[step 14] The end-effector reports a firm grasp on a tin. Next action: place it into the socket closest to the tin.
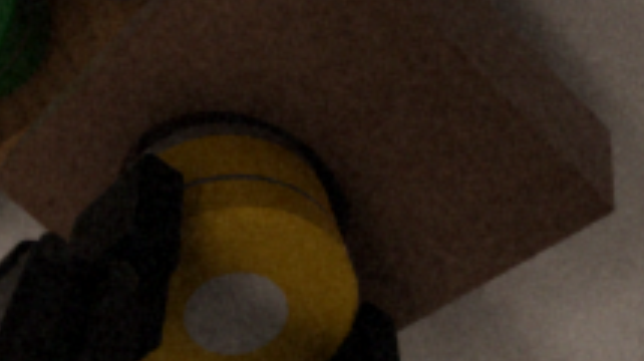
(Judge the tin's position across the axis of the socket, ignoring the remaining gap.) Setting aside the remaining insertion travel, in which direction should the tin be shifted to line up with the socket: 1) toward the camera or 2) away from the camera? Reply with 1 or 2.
2
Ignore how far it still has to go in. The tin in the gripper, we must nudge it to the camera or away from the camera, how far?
Away from the camera, 4 mm.
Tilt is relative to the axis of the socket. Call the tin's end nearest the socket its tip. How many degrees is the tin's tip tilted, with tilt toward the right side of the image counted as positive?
-18°
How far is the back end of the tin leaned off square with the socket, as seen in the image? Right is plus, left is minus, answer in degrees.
18°
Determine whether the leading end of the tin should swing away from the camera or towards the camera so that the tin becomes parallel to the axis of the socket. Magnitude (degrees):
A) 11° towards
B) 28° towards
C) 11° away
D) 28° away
A
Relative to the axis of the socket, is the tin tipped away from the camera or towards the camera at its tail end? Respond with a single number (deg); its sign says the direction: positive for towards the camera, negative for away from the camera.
11
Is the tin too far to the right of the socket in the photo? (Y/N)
N
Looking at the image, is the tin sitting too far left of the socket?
Yes
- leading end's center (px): (217, 217)
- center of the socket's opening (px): (230, 215)
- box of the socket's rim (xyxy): [116, 110, 350, 305]
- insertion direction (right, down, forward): [0.27, -0.61, 0.75]
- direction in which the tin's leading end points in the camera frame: [-0.10, -0.56, 0.82]
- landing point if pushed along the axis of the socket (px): (227, 195)
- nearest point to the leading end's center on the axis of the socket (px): (220, 238)
